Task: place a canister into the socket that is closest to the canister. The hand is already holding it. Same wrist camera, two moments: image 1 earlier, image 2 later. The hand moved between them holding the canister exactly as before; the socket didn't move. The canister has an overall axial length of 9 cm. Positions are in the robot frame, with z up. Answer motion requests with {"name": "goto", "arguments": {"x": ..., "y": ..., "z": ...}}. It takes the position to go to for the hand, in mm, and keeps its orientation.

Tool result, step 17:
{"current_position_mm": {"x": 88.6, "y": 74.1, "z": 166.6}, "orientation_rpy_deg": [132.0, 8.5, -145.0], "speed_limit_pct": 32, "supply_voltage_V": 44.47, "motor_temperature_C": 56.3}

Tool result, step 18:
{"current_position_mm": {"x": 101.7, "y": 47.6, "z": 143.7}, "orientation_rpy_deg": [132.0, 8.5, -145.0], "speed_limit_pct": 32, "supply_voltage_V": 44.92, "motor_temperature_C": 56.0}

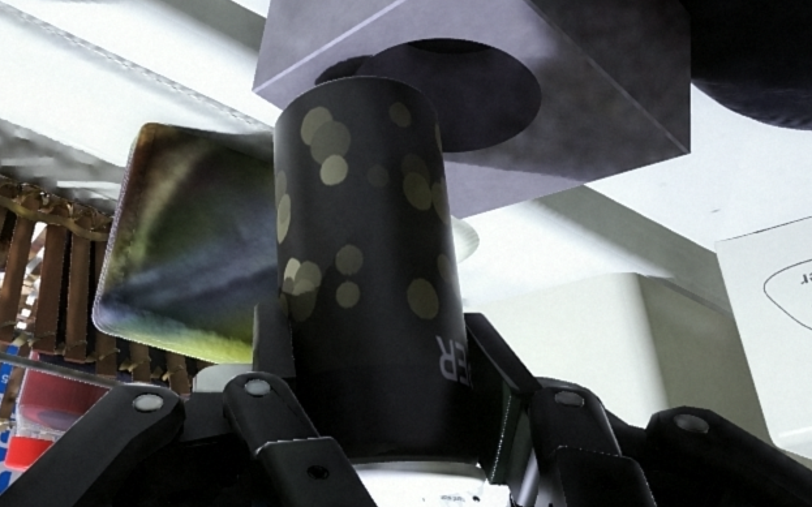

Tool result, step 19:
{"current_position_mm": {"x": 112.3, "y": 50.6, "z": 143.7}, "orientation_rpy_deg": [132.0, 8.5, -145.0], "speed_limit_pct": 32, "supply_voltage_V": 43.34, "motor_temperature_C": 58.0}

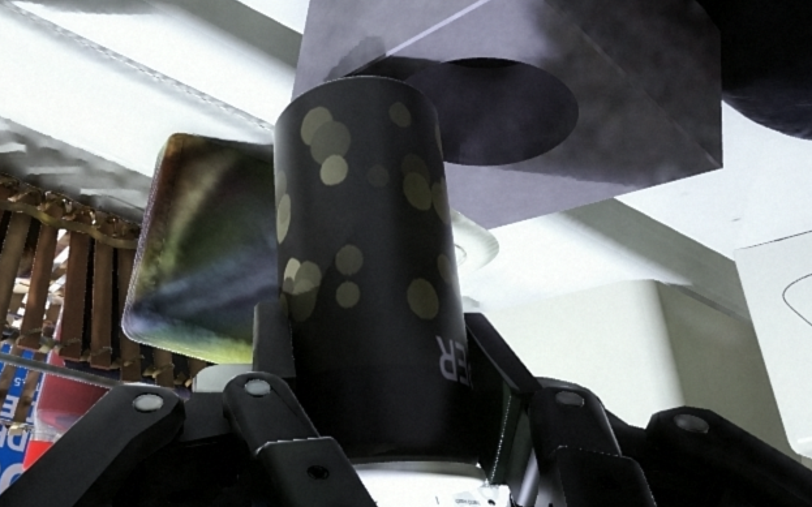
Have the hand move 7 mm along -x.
{"name": "goto", "arguments": {"x": 105.3, "y": 50.6, "z": 143.7}}

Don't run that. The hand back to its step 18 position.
{"name": "goto", "arguments": {"x": 101.7, "y": 47.6, "z": 143.7}}

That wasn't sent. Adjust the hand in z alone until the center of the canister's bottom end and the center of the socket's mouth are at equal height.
{"name": "goto", "arguments": {"x": 112.3, "y": 50.6, "z": 138.0}}
